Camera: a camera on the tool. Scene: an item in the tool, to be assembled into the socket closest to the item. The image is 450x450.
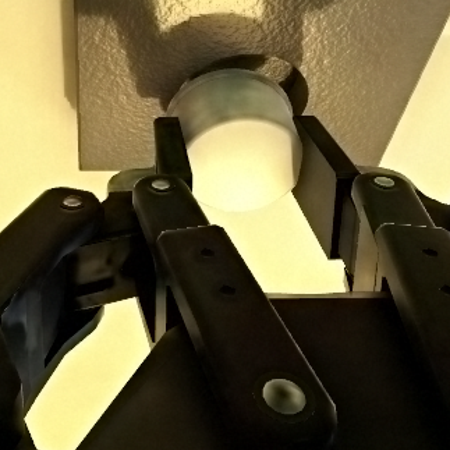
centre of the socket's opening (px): (241,103)
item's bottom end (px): (228,121)
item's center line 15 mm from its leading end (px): (236,154)
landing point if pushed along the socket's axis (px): (224,105)
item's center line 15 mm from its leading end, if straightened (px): (236,161)
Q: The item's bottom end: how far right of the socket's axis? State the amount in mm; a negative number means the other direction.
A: -5.1
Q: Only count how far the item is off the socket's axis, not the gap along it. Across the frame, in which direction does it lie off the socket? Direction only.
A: left
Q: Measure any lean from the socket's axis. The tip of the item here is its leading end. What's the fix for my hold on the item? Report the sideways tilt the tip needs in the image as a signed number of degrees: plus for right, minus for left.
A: 2°
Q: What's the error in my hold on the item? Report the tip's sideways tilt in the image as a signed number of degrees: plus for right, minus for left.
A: -2°
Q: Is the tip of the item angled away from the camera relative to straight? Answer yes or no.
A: yes
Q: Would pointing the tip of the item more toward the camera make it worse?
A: No
